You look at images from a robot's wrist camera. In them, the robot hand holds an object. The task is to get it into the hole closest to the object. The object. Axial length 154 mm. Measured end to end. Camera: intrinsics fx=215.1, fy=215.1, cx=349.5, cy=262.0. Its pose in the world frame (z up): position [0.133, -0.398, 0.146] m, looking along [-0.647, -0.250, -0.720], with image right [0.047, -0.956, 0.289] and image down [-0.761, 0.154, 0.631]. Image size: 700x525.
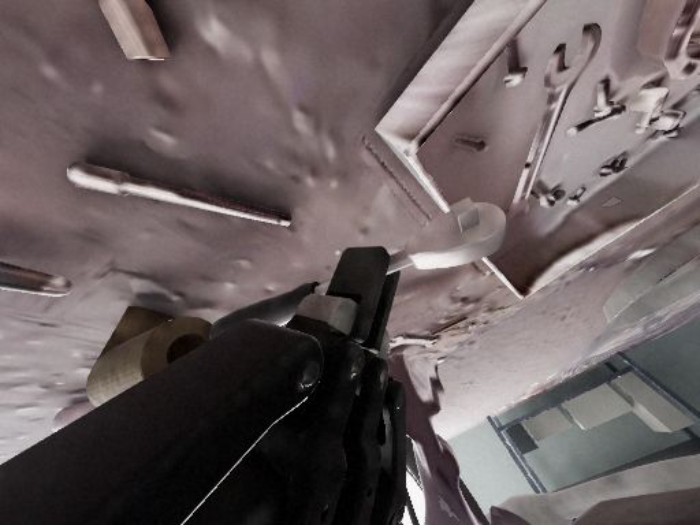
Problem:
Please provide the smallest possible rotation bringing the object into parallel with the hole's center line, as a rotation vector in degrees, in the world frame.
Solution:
[0, 0, -1]

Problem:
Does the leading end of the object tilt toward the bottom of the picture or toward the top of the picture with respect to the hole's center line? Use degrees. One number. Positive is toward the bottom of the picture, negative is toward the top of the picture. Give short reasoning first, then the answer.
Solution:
Leading end at (217, 335)
50 mm back along its center line: (279, 309)
If it were straight, that would be at (280, 310)
The difference has a component of 0.8 px toward the top of the picture
At about 1.94 px/mm, that's 0.8 / 1.94 = 0.4 mm
Its tail end leans asin(0.4 / 50) = 0° that way
Final answer: 0

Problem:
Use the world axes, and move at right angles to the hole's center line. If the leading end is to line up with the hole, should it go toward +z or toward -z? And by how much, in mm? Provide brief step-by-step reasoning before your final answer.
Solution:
Move toward the bottom of the picture ≈ 3.6 mm, along [-0.62, -0.18, 0.76]
Move further from the camera ≈ -8.0 mm, along [-0.56, -0.57, -0.59]
z: 3.6 × 0.76 + -8.0 × -0.59 = 7.5 mm
Final answer: 7.5 mm +z

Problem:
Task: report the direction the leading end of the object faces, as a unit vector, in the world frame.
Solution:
[-0.55, 0.79, -0.25]

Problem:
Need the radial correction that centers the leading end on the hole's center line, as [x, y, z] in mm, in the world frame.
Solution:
[2.3, 3.9, 7.5]

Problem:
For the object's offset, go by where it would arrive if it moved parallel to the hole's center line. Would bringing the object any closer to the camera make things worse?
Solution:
No

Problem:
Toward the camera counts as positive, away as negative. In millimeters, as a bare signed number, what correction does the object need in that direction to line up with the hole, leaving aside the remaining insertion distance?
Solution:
8.0
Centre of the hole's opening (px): (188, 353)
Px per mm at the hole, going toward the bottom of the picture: 1.7
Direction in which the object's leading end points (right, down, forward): [-0.86, 0.38, 0.34]
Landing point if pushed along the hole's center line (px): (200, 342)
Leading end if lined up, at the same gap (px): (205, 346)
